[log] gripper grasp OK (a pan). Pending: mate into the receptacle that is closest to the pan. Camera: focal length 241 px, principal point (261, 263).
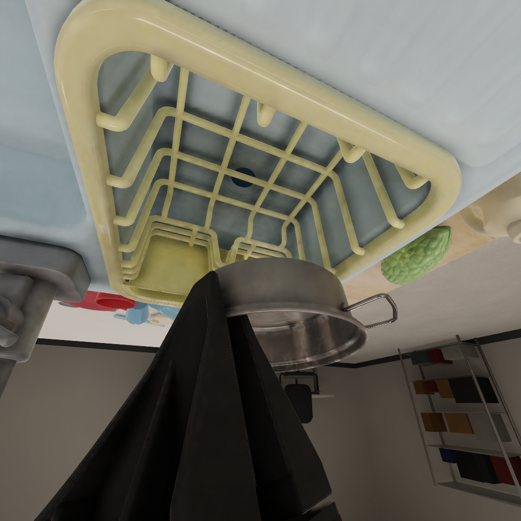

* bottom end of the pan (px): (267, 299)
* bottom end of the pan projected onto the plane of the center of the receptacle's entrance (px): (267, 277)
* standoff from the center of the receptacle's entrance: 15.3 mm
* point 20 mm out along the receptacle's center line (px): (233, 294)
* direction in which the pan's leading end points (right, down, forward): [-0.04, -0.80, 0.60]
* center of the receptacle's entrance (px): (235, 263)
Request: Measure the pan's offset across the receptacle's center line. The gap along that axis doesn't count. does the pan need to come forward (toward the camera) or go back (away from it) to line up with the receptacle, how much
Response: forward, 16.8 mm
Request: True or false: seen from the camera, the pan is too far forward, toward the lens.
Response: False
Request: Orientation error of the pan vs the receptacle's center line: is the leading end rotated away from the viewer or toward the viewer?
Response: away
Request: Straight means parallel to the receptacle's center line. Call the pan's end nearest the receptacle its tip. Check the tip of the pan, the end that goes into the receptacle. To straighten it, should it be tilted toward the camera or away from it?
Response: Toward the camera
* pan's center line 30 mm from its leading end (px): (270, 349)
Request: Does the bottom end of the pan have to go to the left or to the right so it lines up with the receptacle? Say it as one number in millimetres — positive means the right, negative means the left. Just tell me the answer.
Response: -19.3
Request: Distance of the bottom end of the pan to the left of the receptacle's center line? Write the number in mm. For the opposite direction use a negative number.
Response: -19.3
